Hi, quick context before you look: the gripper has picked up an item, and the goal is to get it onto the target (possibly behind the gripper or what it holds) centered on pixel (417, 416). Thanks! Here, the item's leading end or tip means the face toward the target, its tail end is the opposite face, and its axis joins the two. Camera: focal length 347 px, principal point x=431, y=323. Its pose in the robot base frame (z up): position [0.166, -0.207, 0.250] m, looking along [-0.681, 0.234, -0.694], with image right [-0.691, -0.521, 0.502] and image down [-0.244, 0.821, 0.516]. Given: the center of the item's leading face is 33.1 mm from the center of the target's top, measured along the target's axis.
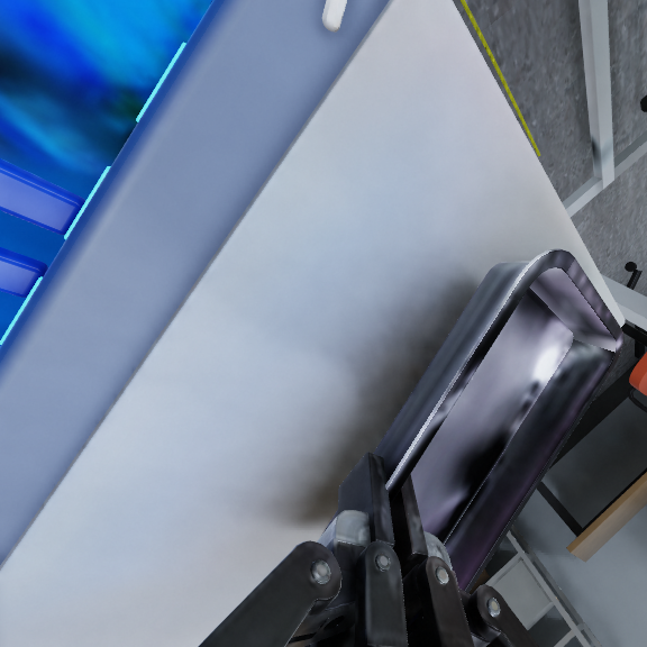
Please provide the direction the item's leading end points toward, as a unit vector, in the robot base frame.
[0.00, 0.16, -0.99]
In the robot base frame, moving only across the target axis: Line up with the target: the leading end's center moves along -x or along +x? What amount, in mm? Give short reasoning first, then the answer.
Move right ≈ 9.5 mm, along [-0.57, -0.82, 0.00]
Move to the far side ≈ -1.4 mm, along [-0.82, 0.57, 0.00]
x: 9.5 × -0.57 + -1.4 × -0.82 = -4.3 mm
=> 4.3 mm -x
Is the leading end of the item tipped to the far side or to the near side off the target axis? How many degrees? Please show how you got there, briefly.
If it were straight, the item would be seen about 64° from end-on
It's seen about 59° from end-on
Its tail end leans 64 - 59 = 5° to the near side, so its leading end points to the far side
=> 5° to the far side
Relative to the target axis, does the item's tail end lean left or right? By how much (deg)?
8° right
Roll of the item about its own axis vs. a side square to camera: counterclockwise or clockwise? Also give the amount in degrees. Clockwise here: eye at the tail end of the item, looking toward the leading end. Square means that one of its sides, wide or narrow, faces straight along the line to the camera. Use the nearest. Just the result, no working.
24° counterclockwise
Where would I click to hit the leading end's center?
x=432, y=472
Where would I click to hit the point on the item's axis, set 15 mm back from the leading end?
x=450, y=493
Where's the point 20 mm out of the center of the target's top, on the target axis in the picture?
x=434, y=441
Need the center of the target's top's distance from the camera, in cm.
21.4 cm
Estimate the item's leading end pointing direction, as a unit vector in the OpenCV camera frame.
[-0.58, -0.38, 0.72]
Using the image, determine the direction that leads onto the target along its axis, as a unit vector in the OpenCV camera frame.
[-0.50, -0.52, 0.69]
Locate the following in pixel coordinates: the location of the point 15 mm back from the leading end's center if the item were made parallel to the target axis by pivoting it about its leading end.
x=448, y=496
